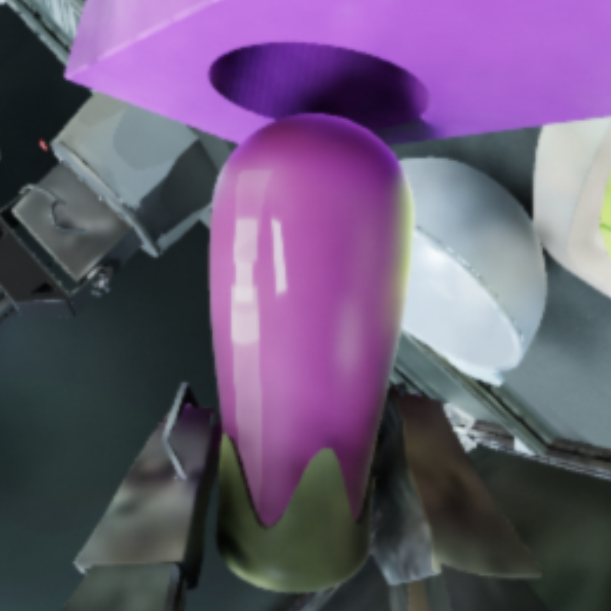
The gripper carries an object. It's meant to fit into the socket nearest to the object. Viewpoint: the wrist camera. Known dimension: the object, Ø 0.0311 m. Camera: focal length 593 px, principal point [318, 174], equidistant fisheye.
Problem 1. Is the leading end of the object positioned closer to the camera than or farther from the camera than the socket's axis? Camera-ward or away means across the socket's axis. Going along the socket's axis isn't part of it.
Farther
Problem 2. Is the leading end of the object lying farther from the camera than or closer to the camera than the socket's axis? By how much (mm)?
4 mm farther
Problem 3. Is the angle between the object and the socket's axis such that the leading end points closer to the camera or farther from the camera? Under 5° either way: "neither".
neither
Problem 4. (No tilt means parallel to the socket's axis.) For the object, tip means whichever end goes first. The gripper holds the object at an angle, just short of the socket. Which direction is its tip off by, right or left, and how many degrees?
Left, 4 degrees
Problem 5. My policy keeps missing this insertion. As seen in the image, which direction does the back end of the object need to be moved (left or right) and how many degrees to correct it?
Left, 4 degrees
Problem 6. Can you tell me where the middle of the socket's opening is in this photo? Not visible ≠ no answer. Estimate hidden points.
[318, 93]
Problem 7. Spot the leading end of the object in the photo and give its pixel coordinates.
[318, 119]
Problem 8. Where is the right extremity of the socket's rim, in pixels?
[427, 108]
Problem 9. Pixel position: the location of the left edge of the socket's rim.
[209, 79]
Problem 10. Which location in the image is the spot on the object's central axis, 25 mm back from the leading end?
[309, 275]
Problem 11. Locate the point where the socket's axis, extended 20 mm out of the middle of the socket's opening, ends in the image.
[301, 219]
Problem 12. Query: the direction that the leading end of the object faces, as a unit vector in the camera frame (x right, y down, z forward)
[0.06, -0.97, 0.24]
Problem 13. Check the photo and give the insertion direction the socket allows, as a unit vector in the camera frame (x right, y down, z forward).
[0.12, -0.96, 0.24]
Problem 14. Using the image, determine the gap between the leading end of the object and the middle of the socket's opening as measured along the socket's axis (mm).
3
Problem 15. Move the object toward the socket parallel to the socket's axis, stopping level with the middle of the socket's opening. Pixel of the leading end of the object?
[320, 103]
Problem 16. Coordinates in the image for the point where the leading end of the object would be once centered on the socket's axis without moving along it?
[316, 109]
